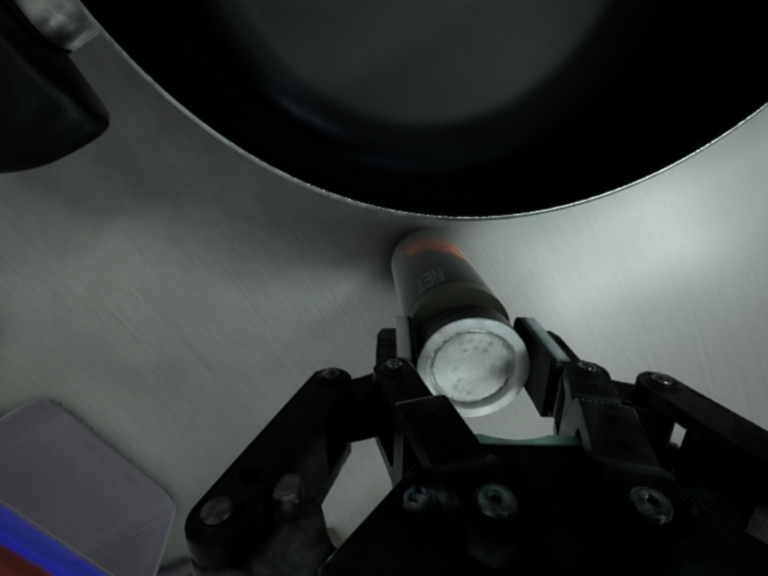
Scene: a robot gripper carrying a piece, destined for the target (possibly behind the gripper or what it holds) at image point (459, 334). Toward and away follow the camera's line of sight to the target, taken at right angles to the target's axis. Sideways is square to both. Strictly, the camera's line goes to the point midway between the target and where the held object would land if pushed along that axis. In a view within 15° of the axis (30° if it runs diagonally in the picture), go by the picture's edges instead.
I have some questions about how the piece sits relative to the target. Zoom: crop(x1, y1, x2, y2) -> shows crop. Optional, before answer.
crop(370, 270, 570, 470)
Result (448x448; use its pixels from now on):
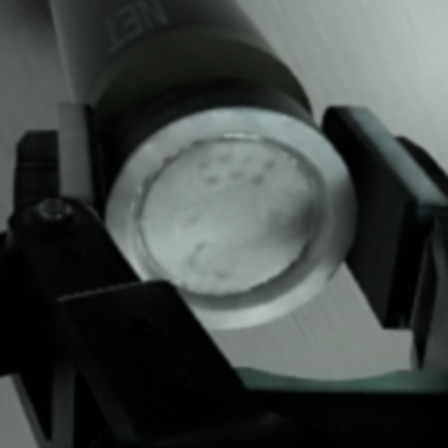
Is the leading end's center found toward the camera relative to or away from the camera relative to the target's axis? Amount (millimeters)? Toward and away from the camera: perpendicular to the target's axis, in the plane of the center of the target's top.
5.3 mm away
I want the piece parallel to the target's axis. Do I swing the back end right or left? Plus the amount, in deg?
1° right
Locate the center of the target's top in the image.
[199, 145]
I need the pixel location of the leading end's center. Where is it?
[213, 185]
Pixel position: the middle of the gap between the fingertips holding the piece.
[202, 146]
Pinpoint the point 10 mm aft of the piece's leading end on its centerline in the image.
[225, 216]
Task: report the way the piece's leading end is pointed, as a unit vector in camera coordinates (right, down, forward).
[-0.01, -0.35, 0.94]
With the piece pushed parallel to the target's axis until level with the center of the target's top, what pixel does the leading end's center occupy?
[206, 170]
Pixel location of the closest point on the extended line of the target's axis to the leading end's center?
[206, 159]
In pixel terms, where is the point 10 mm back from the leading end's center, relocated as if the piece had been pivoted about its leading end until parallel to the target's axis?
[227, 217]
